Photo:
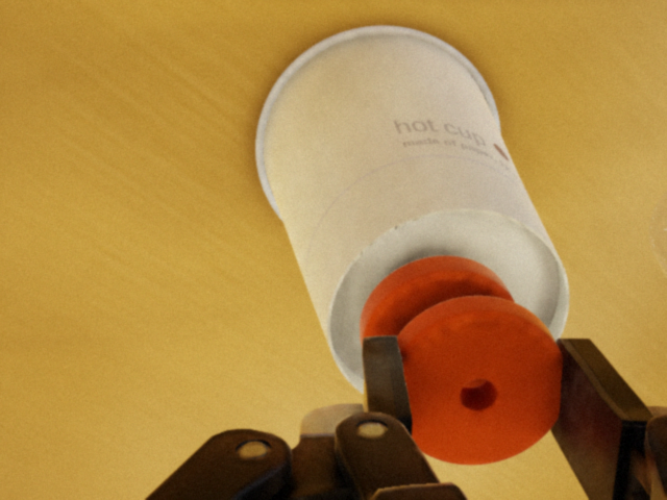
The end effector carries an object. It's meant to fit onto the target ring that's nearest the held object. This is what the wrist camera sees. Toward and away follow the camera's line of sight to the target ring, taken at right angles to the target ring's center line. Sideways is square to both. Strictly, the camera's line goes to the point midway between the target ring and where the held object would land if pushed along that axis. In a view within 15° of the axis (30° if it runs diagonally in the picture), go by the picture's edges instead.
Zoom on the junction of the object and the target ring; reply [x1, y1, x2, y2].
[280, 160, 610, 490]
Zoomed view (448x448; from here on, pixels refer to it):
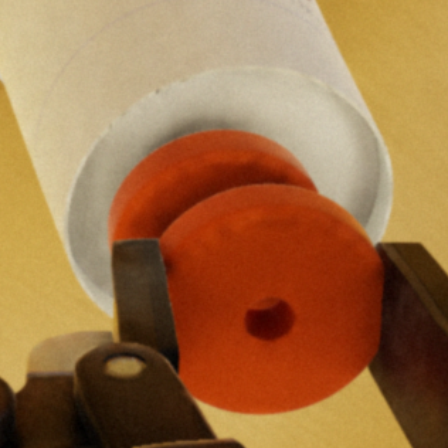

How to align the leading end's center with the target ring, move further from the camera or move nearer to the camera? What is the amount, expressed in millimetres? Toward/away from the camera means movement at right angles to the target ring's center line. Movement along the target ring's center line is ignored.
Further, 0.5 mm

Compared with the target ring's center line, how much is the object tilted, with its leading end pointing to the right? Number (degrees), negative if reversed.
2.9

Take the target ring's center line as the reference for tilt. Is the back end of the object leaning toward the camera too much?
Yes

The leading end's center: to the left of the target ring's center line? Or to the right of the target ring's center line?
Right

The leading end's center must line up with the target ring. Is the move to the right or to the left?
Left
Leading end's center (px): (258, 284)
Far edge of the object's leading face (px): (293, 373)
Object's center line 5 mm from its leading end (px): (264, 302)
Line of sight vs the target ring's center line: 38.6°
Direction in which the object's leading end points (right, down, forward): [-0.01, -0.40, 0.92]
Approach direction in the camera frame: [-0.11, -0.49, 0.87]
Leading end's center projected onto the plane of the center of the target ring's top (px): (240, 241)
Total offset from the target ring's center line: 3.3 mm
